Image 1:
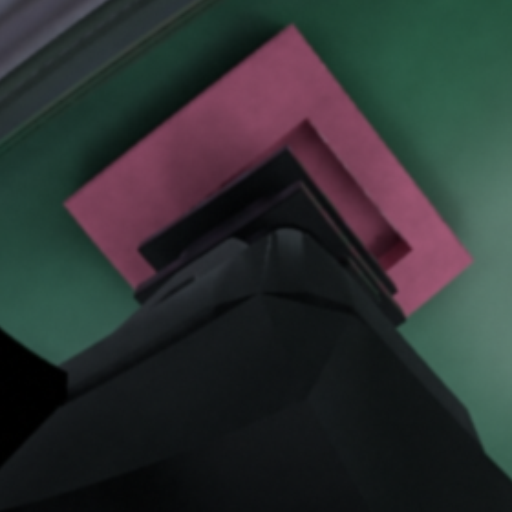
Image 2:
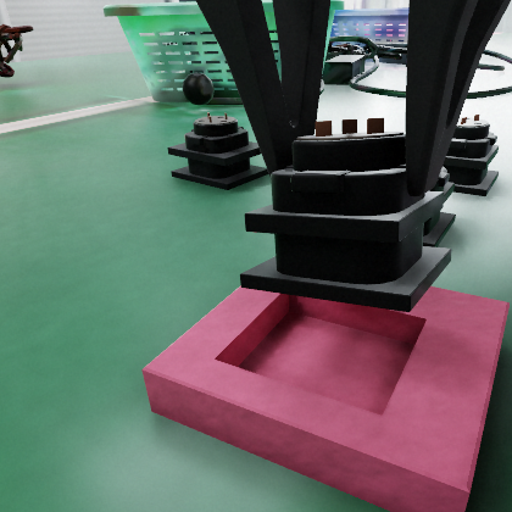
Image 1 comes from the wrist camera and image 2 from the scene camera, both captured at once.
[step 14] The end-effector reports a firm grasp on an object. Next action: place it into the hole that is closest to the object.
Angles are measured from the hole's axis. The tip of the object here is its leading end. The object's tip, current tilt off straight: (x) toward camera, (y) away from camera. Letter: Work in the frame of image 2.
x

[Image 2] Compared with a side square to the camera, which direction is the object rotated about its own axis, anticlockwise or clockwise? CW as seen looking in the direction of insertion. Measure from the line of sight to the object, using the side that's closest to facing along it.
clockwise

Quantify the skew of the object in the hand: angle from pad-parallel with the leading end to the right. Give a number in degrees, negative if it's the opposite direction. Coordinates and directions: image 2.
3

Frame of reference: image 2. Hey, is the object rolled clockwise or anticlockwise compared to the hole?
clockwise

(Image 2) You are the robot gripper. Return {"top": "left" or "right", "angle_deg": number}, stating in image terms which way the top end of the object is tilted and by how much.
{"top": "left", "angle_deg": 3}

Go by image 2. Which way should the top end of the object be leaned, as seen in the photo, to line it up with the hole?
Right

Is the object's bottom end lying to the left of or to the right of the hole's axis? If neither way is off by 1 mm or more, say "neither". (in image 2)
right

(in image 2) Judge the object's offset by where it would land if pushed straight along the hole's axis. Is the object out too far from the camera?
Yes

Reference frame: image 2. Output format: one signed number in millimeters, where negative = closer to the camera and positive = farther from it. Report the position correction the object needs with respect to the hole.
-6.0

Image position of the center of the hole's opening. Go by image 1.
(297, 237)

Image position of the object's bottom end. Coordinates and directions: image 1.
(269, 267)

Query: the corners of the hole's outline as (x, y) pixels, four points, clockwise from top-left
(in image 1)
(174, 220), (308, 116), (413, 249), (287, 347)

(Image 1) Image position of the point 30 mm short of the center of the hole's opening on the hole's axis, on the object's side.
(313, 275)

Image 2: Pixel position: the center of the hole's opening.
(326, 338)

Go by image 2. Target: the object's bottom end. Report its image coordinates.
(350, 274)

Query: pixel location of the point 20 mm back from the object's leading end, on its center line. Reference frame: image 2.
(350, 199)

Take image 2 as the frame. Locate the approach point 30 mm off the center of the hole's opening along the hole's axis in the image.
(328, 239)

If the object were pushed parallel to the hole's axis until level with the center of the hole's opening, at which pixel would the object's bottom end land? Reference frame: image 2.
(347, 326)

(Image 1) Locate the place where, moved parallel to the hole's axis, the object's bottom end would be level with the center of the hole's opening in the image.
(265, 246)

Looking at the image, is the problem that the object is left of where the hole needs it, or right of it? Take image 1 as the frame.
It's left of it.

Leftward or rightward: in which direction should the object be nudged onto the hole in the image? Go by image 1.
Rightward
